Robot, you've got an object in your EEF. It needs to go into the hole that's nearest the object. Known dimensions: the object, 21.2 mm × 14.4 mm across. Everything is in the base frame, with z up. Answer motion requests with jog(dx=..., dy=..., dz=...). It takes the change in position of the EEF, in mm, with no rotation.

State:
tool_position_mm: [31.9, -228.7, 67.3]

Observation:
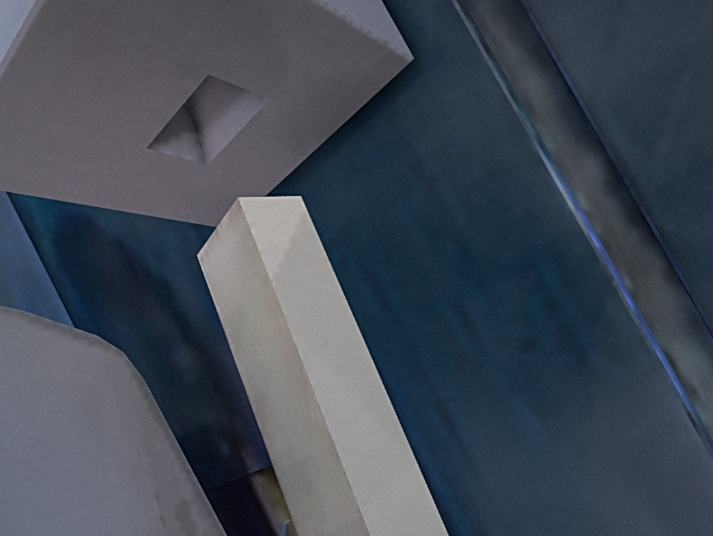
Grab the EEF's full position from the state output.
[31.9, -228.7, 67.3]
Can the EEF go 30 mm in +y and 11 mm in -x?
jog(dx=-11.0, dy=30.0, dz=0.0)
